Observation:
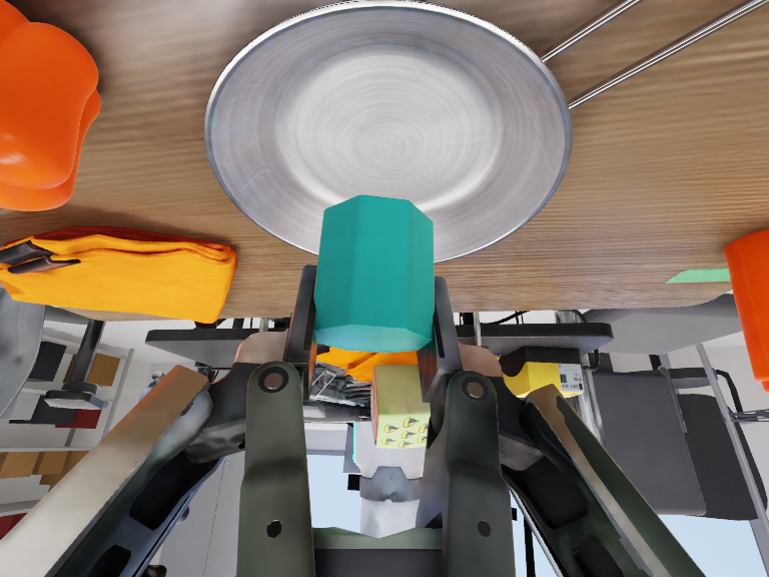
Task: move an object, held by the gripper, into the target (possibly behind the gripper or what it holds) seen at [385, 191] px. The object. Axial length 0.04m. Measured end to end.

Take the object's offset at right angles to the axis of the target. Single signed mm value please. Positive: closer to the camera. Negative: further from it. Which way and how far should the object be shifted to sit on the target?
-11.7

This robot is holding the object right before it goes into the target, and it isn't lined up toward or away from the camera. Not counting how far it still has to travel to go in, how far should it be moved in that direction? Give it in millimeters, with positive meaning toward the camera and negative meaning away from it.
-11.7 mm

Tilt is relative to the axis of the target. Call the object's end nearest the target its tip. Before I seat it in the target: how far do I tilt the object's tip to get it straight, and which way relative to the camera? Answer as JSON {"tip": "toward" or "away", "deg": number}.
{"tip": "away", "deg": 3}
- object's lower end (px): (377, 228)
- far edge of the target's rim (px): (382, 264)
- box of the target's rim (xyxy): [211, 13, 561, 264]
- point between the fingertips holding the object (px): (370, 290)
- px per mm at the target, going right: 2.4
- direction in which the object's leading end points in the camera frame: [0.04, -0.94, 0.35]
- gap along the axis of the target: 25.6 mm
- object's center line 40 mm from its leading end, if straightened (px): (373, 339)
